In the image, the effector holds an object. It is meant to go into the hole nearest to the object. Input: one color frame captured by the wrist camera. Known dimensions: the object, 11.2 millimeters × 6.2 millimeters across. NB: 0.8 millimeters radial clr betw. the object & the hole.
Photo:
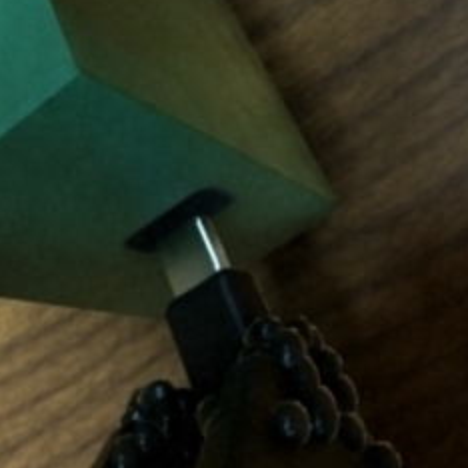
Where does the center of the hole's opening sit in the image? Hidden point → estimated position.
(179, 221)

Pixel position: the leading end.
(180, 227)

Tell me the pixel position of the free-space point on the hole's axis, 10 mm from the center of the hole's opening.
(211, 296)

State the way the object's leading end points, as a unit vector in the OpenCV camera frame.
[-0.37, -0.83, 0.42]

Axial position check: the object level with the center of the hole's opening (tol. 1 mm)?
yes

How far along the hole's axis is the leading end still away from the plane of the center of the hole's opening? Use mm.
1 mm

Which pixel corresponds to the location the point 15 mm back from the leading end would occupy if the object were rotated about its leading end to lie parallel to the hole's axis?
(229, 342)

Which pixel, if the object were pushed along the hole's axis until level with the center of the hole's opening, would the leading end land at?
(178, 223)

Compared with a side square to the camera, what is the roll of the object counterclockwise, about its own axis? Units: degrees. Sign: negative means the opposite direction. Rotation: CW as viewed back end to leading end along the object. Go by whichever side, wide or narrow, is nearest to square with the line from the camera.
35.6

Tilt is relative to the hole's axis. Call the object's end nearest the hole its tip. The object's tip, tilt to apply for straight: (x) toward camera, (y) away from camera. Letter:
y

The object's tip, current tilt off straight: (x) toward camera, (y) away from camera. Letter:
x

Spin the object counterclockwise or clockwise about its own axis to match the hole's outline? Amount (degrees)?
clockwise, 10.5°

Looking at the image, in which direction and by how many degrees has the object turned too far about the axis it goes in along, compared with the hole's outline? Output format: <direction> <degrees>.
counterclockwise 10.5

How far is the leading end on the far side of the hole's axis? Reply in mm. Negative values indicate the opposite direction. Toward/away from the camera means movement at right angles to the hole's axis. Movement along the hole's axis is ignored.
0
